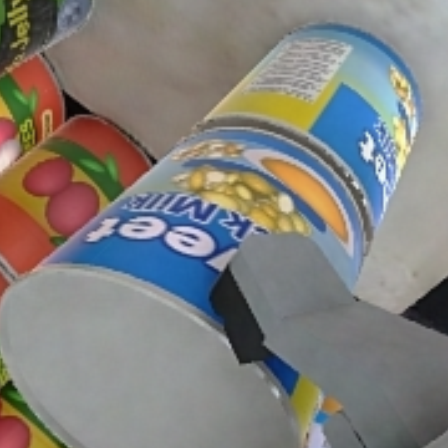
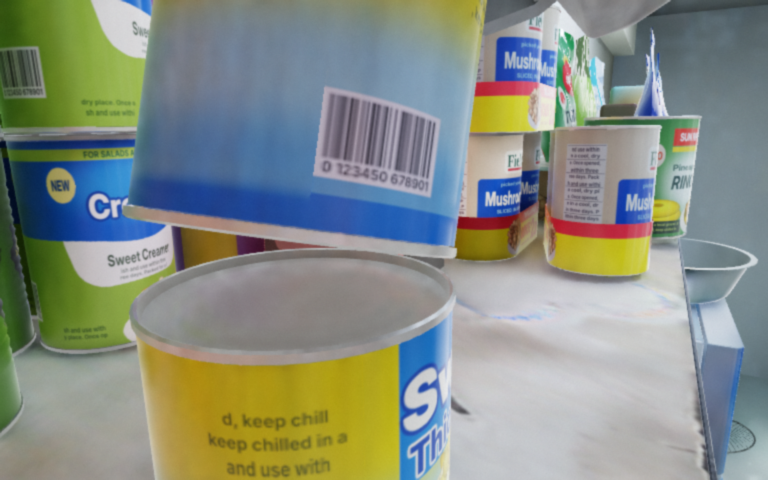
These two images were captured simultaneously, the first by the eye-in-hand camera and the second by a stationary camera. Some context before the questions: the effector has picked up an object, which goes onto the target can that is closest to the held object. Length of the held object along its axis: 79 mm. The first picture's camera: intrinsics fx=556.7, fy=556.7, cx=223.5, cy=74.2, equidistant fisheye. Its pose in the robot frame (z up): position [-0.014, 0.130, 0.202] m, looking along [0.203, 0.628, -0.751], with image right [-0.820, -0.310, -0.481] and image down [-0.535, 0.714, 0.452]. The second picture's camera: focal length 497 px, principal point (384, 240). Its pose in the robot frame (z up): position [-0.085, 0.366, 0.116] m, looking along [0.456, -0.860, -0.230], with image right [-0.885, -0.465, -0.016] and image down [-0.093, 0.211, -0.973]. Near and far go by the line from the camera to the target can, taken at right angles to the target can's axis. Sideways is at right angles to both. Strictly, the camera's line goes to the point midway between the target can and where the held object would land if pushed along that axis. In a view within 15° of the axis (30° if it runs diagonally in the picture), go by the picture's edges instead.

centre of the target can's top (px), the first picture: (265, 211)
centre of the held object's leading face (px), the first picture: (249, 234)
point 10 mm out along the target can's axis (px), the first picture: (252, 230)
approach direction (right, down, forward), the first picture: [0.48, -0.45, 0.75]
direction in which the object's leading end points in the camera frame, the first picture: [0.36, -0.26, 0.89]
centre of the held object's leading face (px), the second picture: (298, 237)
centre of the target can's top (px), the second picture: (300, 284)
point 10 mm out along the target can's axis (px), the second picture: (298, 244)
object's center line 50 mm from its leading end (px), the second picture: (325, 28)
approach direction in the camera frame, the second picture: [0.02, 0.97, 0.23]
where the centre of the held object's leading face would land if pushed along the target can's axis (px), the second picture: (301, 284)
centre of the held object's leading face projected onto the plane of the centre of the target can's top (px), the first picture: (265, 211)
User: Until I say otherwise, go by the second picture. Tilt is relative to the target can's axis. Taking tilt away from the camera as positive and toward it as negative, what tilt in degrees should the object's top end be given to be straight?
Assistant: -11°
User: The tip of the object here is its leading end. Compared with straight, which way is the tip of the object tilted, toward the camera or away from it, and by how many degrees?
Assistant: Toward the camera, 11°
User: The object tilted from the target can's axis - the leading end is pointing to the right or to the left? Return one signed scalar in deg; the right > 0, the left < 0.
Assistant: -10
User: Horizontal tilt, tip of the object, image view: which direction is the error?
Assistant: Left
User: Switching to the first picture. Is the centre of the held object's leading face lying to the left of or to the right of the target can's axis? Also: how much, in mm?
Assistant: right, 0.1 mm
